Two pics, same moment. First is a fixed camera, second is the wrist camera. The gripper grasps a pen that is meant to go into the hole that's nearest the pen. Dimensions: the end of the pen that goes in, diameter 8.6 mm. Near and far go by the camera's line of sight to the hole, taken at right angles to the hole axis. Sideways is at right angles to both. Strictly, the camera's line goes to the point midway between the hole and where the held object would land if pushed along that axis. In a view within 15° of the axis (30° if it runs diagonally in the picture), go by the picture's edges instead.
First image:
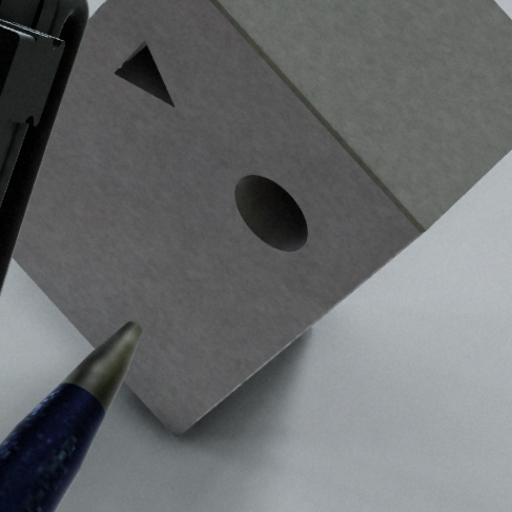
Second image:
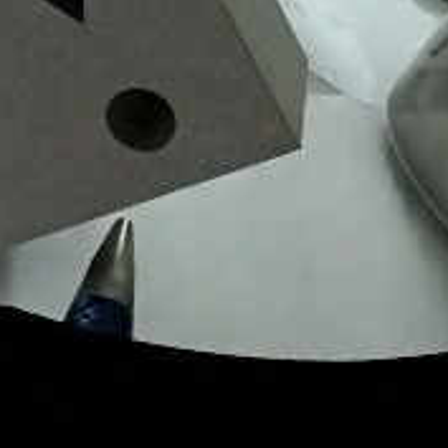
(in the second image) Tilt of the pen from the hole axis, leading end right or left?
Left

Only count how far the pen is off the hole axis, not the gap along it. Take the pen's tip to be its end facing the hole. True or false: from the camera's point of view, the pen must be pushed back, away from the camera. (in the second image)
True

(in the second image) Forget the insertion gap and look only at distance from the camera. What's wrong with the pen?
Too close to the camera.

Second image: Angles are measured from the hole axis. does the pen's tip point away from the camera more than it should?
no

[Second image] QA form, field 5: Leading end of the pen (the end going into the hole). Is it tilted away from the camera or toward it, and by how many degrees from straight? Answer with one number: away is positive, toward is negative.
-7°

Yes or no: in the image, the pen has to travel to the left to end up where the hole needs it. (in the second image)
Yes
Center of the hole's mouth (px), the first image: (271, 213)
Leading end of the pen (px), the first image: (134, 327)
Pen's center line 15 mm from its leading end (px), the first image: (77, 407)
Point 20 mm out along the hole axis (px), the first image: (182, 294)
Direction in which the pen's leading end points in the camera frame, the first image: [0.49, -0.69, 0.54]
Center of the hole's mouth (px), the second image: (140, 120)
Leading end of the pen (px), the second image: (123, 224)
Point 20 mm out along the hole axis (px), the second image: (109, 185)
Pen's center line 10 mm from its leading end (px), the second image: (108, 286)
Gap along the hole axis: 34 mm
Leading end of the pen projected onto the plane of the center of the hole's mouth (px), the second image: (175, 101)
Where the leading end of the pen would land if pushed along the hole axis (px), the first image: (289, 186)
